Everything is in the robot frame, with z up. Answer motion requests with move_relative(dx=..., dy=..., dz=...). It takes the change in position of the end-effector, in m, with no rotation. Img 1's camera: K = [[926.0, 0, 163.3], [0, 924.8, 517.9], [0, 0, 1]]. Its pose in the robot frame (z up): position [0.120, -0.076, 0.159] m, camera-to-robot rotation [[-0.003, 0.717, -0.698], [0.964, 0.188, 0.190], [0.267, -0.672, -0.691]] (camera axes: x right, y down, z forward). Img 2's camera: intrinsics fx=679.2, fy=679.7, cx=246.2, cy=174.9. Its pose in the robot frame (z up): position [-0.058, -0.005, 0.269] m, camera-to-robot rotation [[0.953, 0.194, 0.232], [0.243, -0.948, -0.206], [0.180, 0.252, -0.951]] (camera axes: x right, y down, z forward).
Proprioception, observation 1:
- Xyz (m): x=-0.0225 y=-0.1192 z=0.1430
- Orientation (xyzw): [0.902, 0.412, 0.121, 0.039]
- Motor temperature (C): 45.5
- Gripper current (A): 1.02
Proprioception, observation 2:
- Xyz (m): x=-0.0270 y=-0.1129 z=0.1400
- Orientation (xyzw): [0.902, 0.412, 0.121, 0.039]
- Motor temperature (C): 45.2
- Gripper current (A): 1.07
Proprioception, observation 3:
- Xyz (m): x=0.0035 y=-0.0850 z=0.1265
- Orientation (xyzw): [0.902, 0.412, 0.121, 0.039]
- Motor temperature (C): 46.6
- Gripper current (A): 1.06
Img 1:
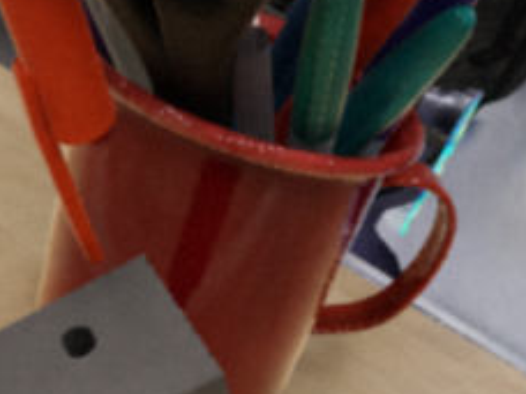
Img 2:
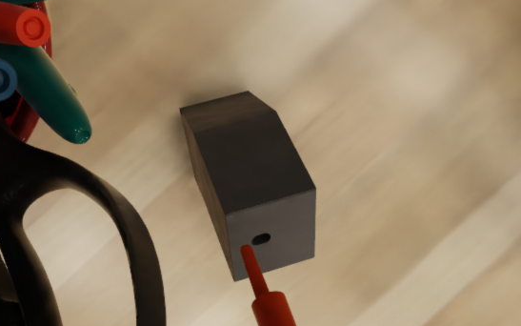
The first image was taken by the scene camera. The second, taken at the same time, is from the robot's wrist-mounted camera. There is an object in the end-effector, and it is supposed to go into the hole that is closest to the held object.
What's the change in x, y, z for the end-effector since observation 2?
x=0.0305 y=0.0279 z=-0.0135
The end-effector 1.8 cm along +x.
move_relative(dx=0.0180, dy=0.0000, dz=0.0000)
